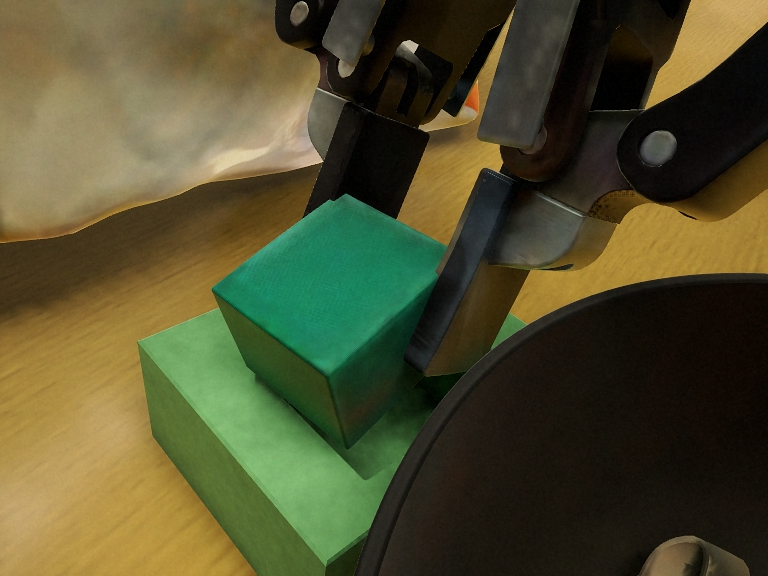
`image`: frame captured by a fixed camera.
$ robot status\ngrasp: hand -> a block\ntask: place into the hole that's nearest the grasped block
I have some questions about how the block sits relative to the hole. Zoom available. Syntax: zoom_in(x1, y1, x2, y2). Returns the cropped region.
zoom_in(220, 126, 670, 576)
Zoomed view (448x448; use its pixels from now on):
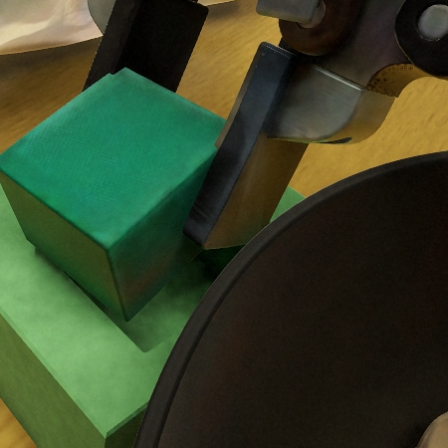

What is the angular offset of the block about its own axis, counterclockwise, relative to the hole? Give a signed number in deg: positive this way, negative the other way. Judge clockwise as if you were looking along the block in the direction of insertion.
5

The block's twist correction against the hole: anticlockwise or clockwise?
The twist correction is clockwise.

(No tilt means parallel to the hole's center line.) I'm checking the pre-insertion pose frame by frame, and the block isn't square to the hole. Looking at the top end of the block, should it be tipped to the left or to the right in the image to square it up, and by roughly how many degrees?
To the right, about 11°

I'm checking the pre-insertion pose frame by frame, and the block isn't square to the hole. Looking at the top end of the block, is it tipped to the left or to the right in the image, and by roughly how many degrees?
To the left, about 11°

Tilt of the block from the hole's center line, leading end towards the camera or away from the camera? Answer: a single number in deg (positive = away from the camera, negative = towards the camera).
11

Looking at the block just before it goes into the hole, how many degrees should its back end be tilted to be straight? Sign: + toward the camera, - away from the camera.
-11°

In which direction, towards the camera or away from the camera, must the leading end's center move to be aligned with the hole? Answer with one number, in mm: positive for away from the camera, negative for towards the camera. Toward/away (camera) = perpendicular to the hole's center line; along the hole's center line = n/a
-1.5

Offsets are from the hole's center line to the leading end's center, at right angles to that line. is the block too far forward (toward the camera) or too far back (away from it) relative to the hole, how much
too far back, 1.5 mm

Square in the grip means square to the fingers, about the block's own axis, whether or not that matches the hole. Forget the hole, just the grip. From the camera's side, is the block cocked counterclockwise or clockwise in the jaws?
counterclockwise

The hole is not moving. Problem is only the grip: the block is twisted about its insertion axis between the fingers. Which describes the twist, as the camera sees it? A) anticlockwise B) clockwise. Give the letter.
A

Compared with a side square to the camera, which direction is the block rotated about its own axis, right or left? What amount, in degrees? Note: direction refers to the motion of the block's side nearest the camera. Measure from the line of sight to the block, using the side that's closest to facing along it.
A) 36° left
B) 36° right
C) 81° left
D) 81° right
B
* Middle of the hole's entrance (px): [158, 257]
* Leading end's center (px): [134, 224]
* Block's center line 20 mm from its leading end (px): [120, 159]
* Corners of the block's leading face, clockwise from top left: [24, 239], [138, 144], [244, 209], [128, 325]
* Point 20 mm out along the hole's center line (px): [169, 185]
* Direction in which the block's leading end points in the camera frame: [0.10, 0.67, 0.74]
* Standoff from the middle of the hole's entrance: 7.1 mm
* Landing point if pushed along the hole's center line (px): [131, 248]
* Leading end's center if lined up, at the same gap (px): [162, 233]
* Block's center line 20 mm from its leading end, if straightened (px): [143, 147]
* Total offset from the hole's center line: 6.2 mm
